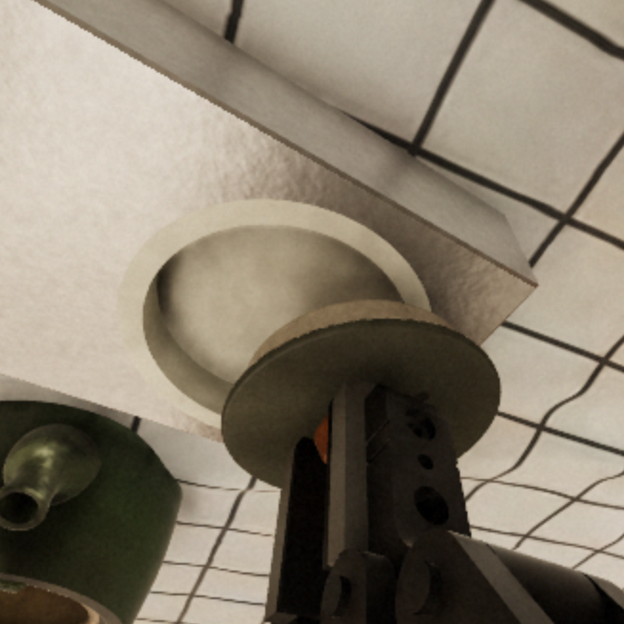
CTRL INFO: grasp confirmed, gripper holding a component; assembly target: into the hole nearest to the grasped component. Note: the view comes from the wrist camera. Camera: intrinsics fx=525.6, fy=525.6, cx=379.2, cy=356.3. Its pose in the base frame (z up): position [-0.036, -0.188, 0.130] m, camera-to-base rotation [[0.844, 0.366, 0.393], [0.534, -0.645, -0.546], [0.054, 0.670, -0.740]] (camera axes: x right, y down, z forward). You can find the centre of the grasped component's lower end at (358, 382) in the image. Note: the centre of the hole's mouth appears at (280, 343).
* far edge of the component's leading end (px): (348, 445)
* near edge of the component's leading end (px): (370, 296)
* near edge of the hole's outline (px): (278, 224)
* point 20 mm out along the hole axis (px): (272, 405)
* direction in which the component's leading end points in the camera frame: [-0.17, -0.72, 0.67]
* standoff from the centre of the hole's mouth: 9 mm
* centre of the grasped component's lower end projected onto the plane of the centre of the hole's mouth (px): (357, 357)

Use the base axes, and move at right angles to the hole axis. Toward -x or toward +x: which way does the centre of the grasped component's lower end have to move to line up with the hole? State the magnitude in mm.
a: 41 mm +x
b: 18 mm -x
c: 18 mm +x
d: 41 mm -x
b

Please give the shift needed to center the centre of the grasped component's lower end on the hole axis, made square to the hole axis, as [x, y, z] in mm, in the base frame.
[-18.1, -4.9, 0.0]

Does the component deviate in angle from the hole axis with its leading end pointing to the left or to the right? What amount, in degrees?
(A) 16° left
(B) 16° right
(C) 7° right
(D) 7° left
D

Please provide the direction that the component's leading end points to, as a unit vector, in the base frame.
[-0.15, 0.01, -0.99]

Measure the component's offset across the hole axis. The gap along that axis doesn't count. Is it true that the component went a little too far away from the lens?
Yes

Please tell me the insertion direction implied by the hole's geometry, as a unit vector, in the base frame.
[0.00, 0.00, -1.00]
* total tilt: 8°
